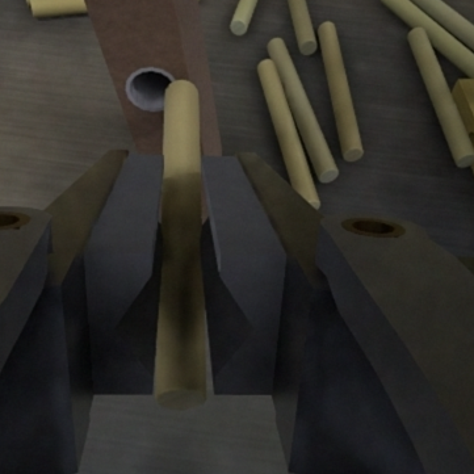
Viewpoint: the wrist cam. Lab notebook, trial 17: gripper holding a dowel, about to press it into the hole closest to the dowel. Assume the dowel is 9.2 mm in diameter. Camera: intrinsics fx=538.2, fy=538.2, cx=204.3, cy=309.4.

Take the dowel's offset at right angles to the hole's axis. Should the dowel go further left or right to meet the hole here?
left

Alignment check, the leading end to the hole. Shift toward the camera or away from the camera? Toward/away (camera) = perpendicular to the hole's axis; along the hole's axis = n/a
away

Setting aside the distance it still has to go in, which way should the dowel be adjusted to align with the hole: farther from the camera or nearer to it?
Farther

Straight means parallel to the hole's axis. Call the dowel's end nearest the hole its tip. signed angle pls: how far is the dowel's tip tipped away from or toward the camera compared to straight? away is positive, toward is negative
+7°

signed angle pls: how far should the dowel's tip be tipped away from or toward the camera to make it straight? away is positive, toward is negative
-7°

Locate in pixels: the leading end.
[181, 94]

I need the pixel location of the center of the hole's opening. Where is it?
[152, 90]

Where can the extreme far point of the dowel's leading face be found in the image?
[180, 109]

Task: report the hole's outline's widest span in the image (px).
46 px

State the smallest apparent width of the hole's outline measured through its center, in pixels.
37 px

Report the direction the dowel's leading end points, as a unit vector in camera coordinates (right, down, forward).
[-0.02, -0.82, 0.57]

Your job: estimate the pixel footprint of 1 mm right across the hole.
3.6

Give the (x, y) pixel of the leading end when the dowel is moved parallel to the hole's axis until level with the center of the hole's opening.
[181, 89]

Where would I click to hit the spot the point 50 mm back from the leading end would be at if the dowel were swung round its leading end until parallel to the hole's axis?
[179, 242]

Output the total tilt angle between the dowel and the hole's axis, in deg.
7°
